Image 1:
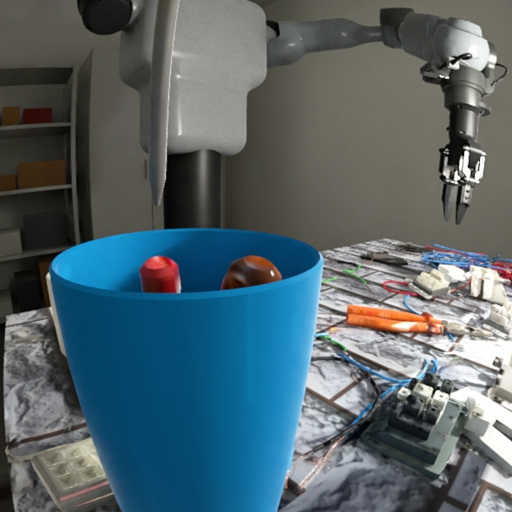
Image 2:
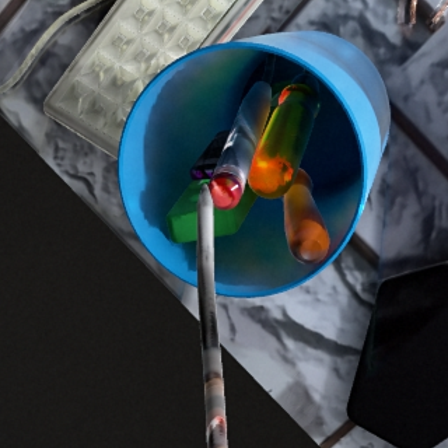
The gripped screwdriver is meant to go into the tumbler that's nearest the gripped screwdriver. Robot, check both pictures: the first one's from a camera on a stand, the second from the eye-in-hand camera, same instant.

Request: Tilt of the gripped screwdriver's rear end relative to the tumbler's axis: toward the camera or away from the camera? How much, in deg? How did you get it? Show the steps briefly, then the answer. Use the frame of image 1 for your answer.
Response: If it were straight, the gripped screwdriver would be seen about 86° from end-on
It's seen about 60° from end-on
Its rear end leans 86 - 60 = 26° toward the camera, so its leading end points away from the camera
So: toward, 26 degrees
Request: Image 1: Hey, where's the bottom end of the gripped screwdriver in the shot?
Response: (156, 205)
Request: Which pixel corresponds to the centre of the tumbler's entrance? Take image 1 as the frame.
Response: (185, 249)
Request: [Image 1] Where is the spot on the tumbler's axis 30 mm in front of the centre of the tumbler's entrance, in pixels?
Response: (183, 151)
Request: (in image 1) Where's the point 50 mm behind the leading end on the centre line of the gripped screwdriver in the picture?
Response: (180, 35)
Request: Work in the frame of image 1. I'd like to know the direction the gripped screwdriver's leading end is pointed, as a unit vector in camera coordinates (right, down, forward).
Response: [-0.21, 0.75, 0.63]
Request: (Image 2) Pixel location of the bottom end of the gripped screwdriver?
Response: (204, 186)
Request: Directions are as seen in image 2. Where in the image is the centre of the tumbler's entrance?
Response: (239, 174)
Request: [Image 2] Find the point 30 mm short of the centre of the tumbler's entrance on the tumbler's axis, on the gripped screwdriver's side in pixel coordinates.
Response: (220, 190)
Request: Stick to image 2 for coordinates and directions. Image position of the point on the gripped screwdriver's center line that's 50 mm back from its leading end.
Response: (216, 275)
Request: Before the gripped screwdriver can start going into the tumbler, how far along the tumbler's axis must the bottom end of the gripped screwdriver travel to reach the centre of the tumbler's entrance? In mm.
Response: 14.0 mm
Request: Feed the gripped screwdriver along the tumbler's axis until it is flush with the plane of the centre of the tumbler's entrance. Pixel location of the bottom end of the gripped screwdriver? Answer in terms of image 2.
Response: (213, 179)
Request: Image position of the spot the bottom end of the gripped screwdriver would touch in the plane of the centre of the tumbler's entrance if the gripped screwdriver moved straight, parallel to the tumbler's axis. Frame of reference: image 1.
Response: (157, 249)
